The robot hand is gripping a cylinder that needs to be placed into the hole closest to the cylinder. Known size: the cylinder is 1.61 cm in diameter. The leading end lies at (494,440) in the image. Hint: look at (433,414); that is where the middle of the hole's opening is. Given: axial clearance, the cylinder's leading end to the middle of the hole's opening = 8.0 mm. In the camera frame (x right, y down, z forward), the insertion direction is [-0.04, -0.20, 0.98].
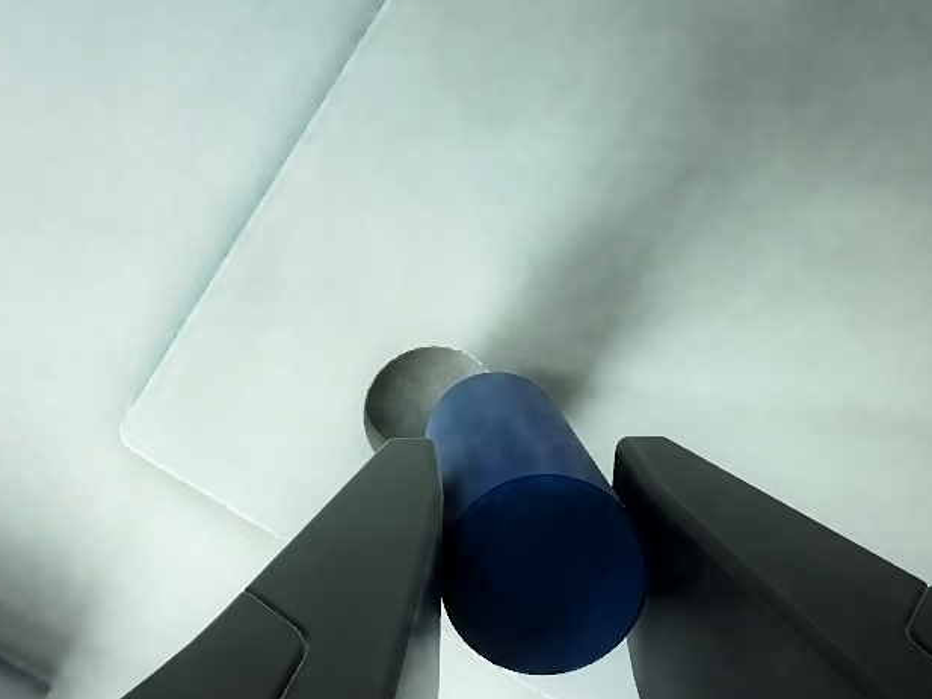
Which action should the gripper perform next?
Swing the cylinder's tail end 3° right, pivoting on its leading end. Move the cylinder 6.5 mm left and 1.2 mm toward the top of the picture. Then push it straight in.
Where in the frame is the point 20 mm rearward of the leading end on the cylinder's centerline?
(510,483)
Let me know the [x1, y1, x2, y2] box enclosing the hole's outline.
[364, 346, 502, 481]
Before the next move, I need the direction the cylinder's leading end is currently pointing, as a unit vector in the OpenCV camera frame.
[0.00, -0.17, 0.99]
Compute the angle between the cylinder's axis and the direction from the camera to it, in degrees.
13
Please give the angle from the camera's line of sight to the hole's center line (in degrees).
14
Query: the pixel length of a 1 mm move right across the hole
8.2
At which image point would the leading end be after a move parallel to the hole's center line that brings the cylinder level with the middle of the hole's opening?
(486,423)
